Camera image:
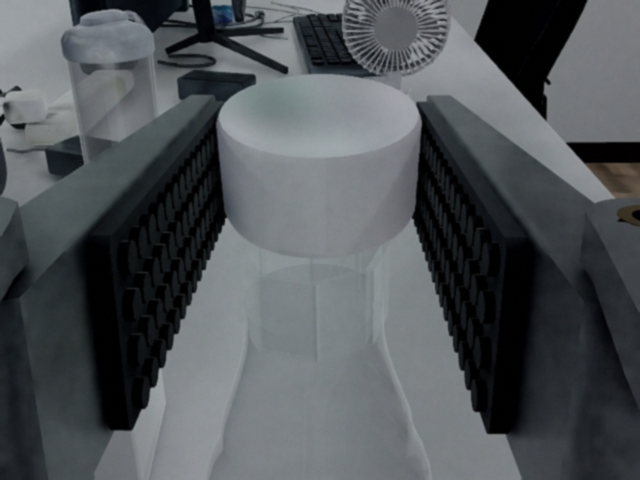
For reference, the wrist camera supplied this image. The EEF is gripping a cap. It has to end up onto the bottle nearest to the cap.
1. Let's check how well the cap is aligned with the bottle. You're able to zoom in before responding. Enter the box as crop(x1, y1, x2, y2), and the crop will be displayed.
crop(170, 50, 450, 330)
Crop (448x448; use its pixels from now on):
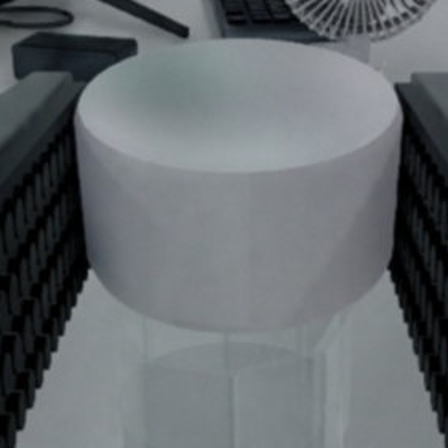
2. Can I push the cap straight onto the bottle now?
Not yet. Tilt the cap's back end 7° away from the camera, pivoting on its leading end. Move the cap 1.6 mm left and 1.7 mm toward the camera. Then guide it straight on.
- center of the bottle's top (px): [225, 312]
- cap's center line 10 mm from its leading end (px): [238, 172]
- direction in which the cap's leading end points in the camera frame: [0.01, 0.83, 0.56]
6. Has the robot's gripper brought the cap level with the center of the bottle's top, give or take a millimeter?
no
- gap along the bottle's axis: 6.4 mm
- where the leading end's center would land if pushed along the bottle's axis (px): [240, 305]
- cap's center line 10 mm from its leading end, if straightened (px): [238, 167]
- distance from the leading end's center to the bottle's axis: 2.3 mm
